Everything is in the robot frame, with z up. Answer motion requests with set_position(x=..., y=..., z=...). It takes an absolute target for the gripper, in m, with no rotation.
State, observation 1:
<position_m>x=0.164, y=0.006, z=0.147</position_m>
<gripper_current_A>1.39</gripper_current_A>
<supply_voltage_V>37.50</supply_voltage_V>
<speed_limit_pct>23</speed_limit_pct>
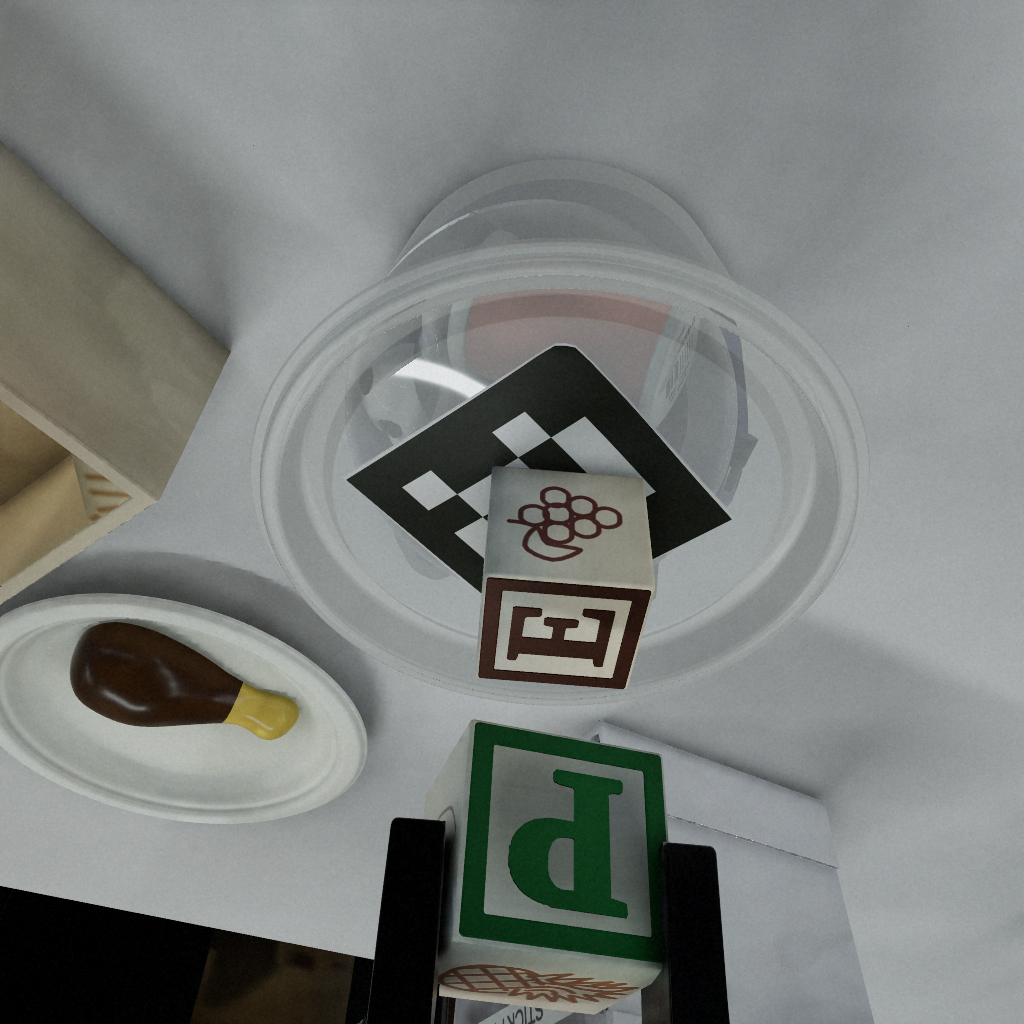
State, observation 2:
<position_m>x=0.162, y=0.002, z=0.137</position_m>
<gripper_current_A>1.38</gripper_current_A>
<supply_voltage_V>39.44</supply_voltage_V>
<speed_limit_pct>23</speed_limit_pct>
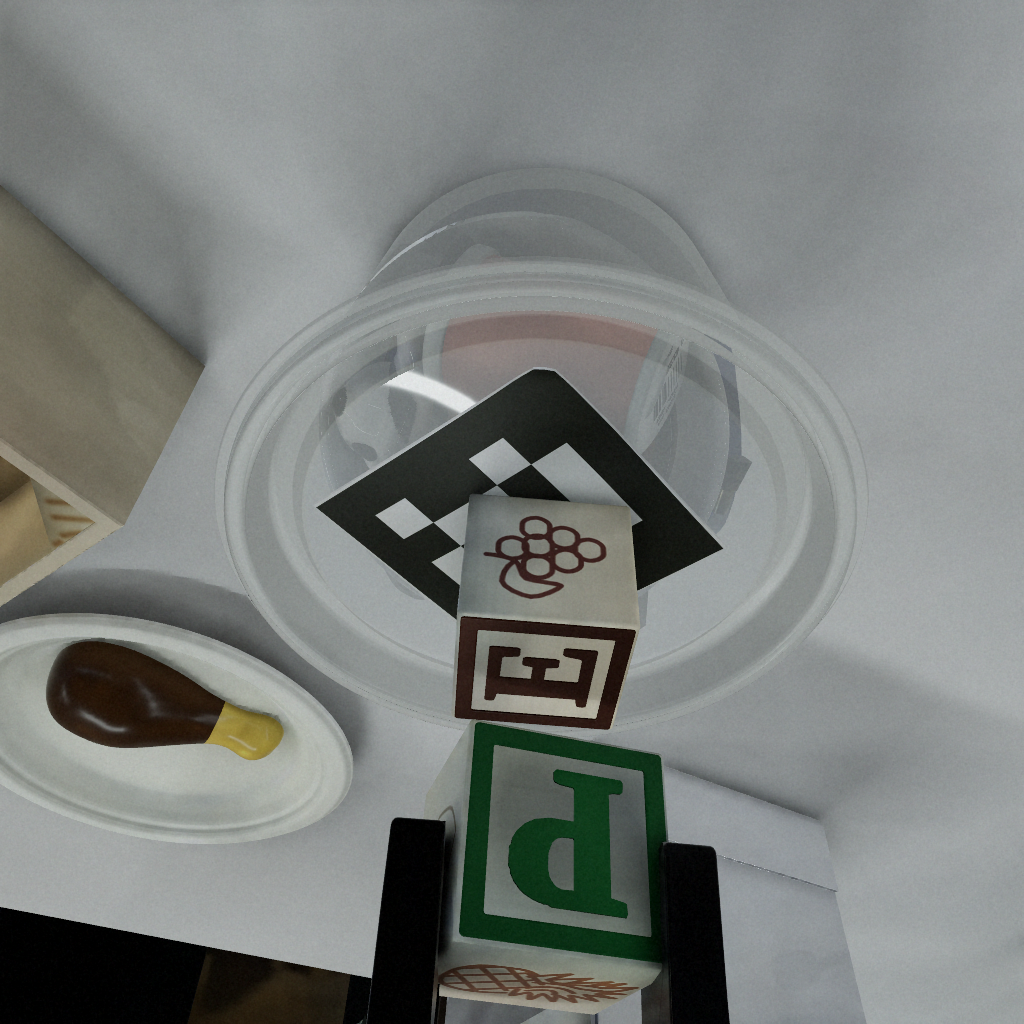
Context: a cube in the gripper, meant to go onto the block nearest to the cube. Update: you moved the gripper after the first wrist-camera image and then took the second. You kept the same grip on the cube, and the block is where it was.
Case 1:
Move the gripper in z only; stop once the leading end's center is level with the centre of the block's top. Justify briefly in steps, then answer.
Now at x=0.162, y=0.002, z=0.137
Move by x=0.000, y=0.000, z=-0.018
x: 0.162 + 0.000 = 0.162
y: 0.002 + 0.000 = 0.002
z: 0.137 - 0.018 = 0.119
Answer: set_position(x=0.162, y=0.002, z=0.119)
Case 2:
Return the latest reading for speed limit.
23%
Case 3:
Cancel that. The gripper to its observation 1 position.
set_position(x=0.164, y=0.006, z=0.147)
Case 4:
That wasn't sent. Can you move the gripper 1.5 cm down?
set_position(x=0.162, y=0.002, z=0.122)
